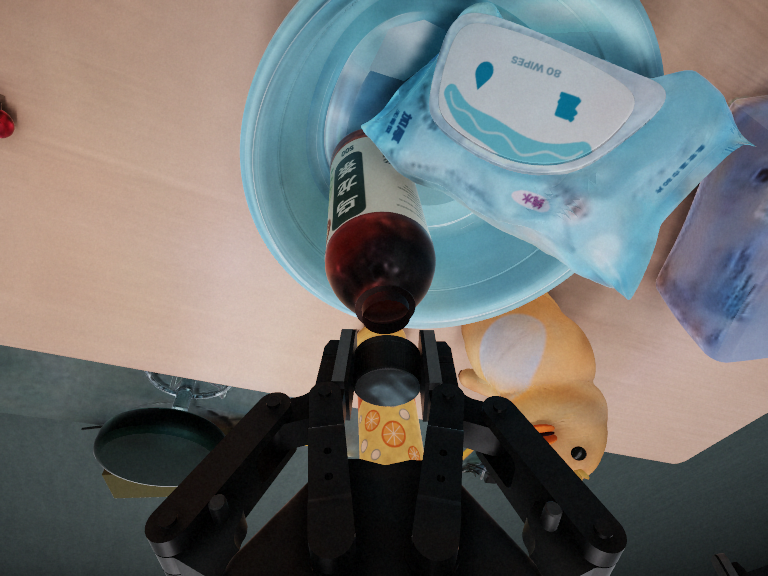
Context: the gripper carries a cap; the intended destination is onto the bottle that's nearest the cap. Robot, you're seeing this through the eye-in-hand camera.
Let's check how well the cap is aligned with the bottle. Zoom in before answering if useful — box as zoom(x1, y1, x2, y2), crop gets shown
zoom(290, 250, 440, 400)
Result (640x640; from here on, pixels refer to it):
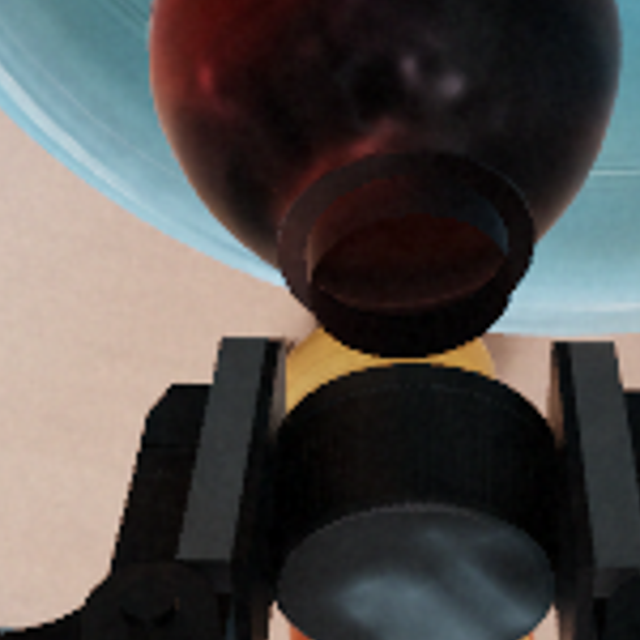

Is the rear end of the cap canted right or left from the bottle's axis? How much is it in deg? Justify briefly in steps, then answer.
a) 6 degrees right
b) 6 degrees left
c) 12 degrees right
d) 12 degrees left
Leading end at [415, 456]
10 mm back along its center line: [414, 531]
If it were straight, that would be at [423, 530]
The difference has a component of 9.1 px left
At about 9.55 px/mm, that's 9.1 / 9.55 = 1.0 mm
Its rear end leans asin(1.0 / 10) = 6° that way, so its leading end points right
Answer: b

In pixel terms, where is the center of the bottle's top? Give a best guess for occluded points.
[407, 250]

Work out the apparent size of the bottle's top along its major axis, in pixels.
260

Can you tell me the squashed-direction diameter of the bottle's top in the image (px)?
185

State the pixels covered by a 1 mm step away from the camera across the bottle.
5.8

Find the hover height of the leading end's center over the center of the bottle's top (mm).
33.7

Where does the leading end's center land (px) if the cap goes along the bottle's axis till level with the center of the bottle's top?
[392, 241]
